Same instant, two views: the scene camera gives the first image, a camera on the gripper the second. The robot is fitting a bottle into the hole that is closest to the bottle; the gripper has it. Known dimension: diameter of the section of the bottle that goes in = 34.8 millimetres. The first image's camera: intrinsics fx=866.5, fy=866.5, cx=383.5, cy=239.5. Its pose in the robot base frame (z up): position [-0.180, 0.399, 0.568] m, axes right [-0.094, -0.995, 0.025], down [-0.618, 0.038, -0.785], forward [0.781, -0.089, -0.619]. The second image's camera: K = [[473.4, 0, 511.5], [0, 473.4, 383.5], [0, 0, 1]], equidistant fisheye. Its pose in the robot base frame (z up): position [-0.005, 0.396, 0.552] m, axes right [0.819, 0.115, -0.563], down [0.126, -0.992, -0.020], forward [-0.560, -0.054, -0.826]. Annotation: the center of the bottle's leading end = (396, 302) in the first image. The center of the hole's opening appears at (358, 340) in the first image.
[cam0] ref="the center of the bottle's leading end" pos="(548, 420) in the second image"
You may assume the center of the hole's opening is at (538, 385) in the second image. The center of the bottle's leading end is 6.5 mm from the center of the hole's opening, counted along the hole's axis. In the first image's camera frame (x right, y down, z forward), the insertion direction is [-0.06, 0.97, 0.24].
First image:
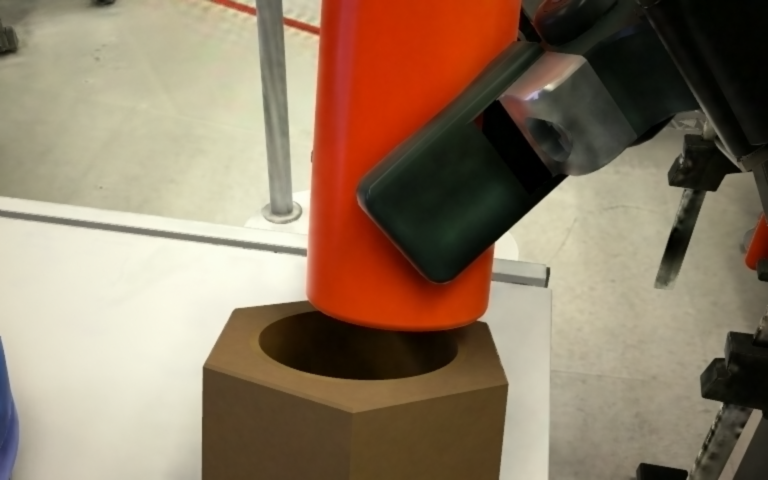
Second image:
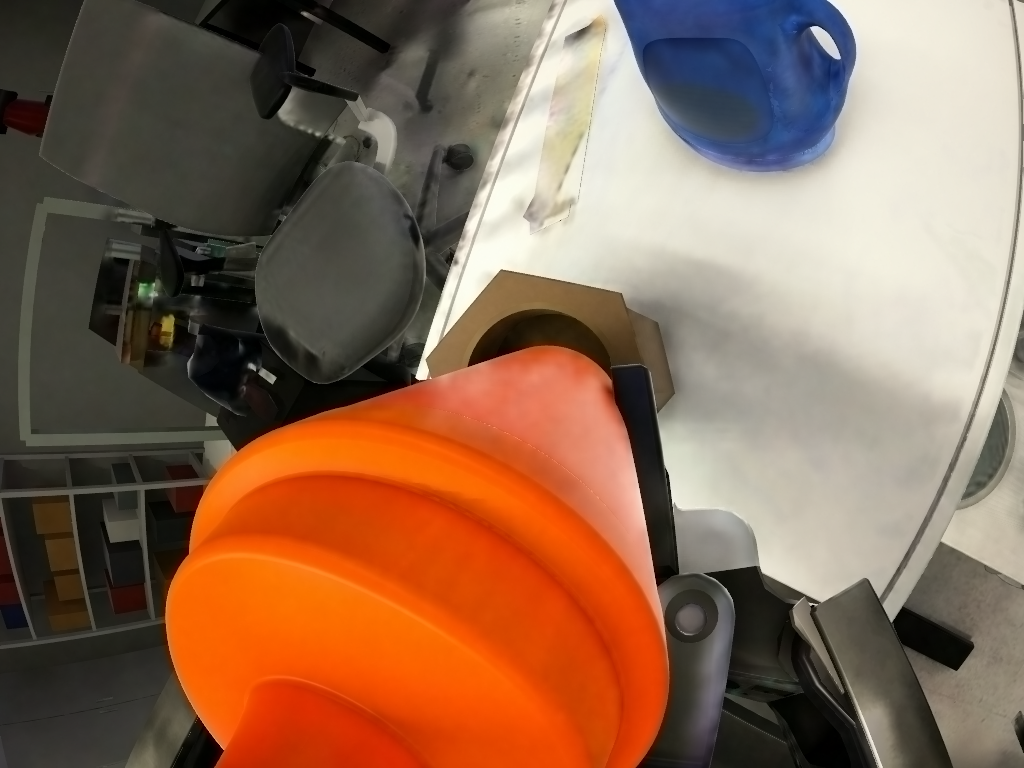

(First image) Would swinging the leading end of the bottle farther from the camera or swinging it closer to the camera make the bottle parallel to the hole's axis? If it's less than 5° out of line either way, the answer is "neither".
neither
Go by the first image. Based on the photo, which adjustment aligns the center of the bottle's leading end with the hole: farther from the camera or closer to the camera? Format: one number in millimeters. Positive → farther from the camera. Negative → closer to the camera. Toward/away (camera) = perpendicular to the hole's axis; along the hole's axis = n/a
-5
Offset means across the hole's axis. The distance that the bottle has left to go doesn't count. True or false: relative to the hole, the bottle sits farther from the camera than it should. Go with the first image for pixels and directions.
True
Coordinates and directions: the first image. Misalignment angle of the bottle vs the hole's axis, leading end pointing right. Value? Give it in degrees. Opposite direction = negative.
-1.0
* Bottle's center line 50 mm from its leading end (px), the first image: (418, 33)
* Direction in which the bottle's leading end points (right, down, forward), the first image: [-0.08, 0.97, 0.24]
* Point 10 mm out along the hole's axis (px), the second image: (533, 390)
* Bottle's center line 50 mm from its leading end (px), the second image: (503, 496)
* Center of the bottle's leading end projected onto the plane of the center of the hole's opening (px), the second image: (551, 415)
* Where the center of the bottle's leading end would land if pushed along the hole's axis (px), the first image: (393, 334)
